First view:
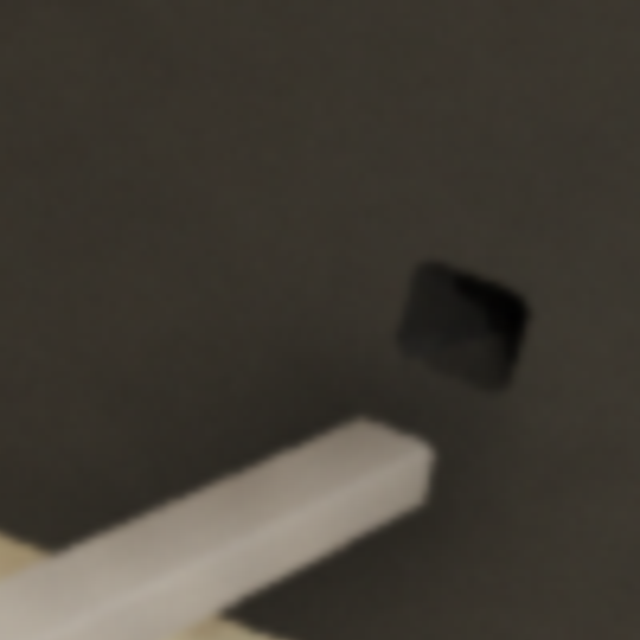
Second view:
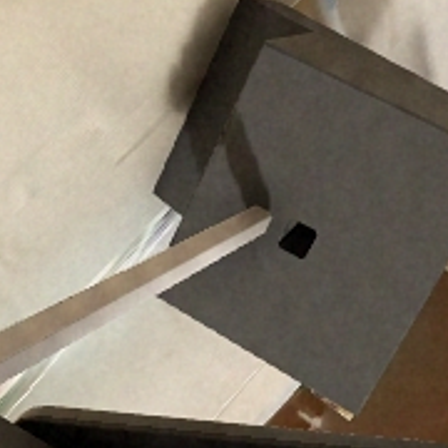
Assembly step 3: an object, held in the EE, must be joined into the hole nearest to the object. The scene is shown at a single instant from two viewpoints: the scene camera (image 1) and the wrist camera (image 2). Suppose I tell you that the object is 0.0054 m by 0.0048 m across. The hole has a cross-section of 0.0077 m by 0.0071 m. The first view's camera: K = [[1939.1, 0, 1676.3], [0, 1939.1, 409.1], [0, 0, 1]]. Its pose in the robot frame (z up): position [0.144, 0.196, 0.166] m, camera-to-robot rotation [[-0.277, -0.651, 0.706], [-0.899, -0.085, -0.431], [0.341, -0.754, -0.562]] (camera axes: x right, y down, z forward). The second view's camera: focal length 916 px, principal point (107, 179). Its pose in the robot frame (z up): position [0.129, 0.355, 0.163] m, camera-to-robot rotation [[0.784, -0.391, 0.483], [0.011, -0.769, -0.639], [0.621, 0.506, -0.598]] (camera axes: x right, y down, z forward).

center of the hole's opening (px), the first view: (462, 327)
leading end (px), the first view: (387, 462)
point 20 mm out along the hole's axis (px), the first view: (228, 394)
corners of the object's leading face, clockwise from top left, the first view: (352, 414), (434, 445), (422, 510), (340, 480)
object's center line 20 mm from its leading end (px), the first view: (135, 585)
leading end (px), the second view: (258, 219)
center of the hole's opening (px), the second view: (297, 239)
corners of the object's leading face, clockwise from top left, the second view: (254, 204), (273, 214), (262, 235), (244, 224)
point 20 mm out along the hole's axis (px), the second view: (274, 262)
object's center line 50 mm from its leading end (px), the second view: (161, 271)
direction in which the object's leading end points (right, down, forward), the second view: [0.49, -0.15, 0.86]
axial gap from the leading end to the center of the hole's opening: 3.1 mm
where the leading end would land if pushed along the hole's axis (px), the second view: (262, 216)
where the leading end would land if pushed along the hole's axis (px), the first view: (419, 451)

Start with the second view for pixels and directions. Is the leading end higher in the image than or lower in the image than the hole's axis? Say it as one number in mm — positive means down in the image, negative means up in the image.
-4.4

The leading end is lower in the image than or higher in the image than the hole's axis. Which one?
higher

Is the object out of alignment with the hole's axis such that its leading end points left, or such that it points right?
right

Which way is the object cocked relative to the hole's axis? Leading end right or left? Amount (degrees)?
right, 4.8°

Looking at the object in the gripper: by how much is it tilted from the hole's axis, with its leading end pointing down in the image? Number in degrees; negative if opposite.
1.4

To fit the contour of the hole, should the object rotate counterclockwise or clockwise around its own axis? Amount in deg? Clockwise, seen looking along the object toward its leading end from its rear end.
clockwise, 0.1°
